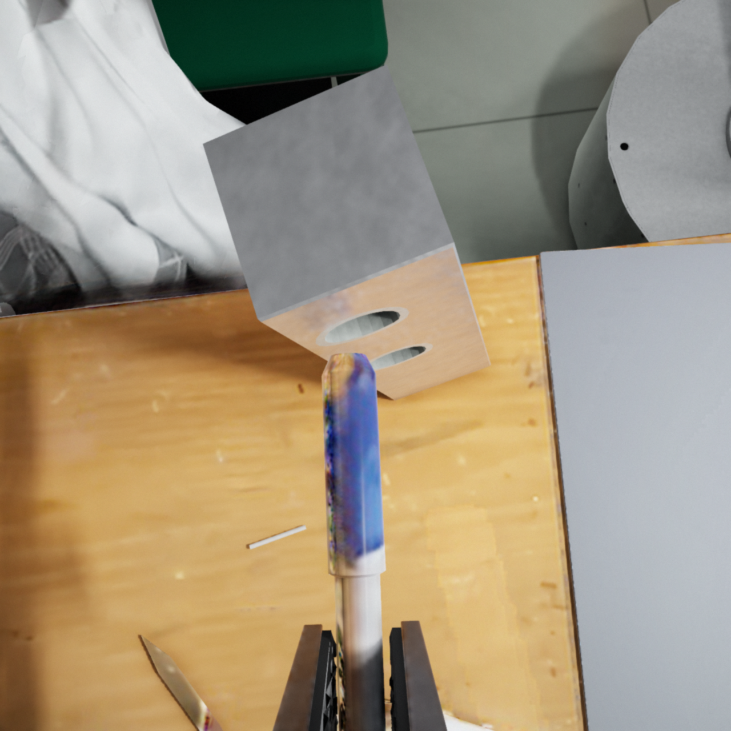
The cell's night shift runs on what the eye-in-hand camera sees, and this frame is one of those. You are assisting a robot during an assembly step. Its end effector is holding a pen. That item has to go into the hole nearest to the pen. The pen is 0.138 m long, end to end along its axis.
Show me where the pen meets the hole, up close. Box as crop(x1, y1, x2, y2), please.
crop(170, 230, 470, 530)
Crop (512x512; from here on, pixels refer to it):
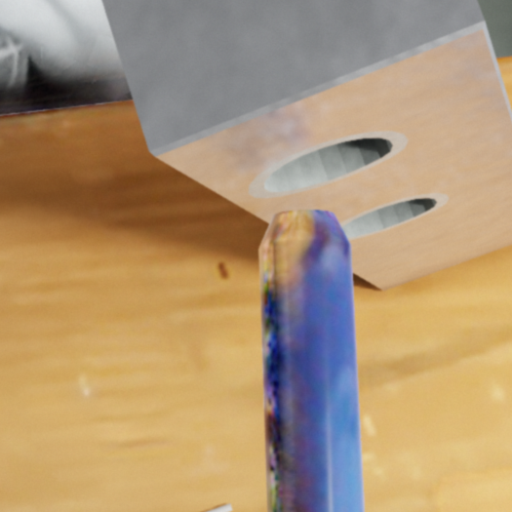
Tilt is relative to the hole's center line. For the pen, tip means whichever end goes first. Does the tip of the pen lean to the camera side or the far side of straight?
It leans to the camera side, by 4°.
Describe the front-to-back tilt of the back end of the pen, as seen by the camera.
Leaning away from the camera
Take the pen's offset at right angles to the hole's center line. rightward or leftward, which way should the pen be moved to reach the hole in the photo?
rightward
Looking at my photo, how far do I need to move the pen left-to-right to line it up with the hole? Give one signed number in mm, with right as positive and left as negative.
+5.1 mm
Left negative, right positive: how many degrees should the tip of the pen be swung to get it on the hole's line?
-16°
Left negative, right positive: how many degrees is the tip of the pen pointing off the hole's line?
16°
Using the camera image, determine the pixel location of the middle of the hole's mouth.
(329, 165)
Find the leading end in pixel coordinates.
(304, 213)
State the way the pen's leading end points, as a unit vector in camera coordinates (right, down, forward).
[-0.04, -0.99, 0.12]
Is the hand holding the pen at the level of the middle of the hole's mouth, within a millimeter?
No
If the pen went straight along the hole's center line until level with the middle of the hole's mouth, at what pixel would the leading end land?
(291, 177)
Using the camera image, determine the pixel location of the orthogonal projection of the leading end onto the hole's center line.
(341, 201)
